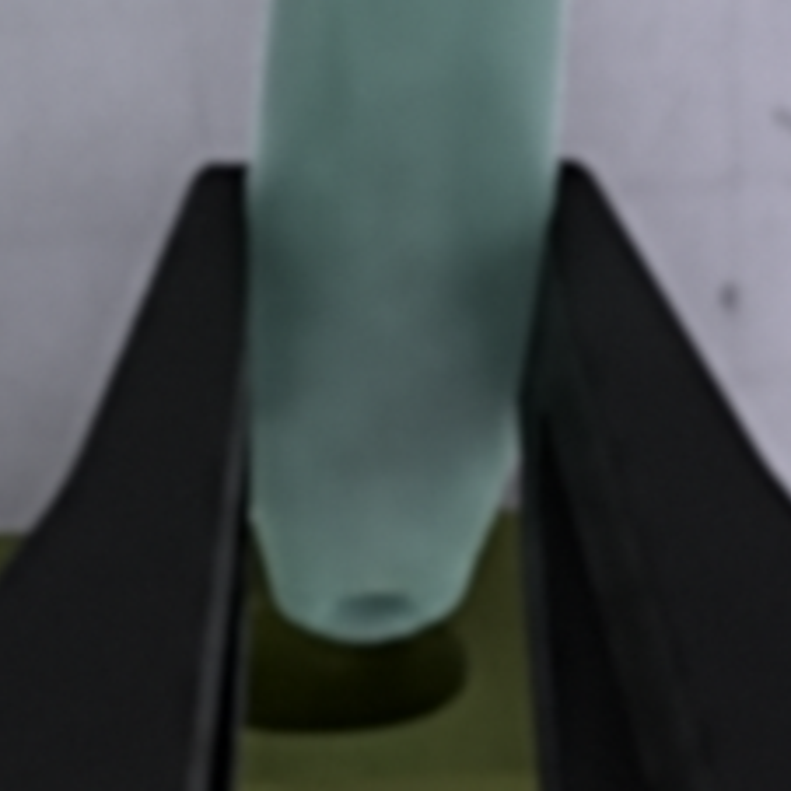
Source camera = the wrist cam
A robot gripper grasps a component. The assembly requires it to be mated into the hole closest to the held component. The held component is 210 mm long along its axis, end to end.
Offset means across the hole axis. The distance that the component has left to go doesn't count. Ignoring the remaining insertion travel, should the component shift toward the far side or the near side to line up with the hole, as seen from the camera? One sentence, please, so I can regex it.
It should shift toward the near side.
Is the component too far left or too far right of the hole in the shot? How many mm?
Right, 2.9 mm
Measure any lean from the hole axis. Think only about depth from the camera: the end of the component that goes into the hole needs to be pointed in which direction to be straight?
Toward the camera
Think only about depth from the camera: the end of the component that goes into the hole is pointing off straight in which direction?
Away from the camera
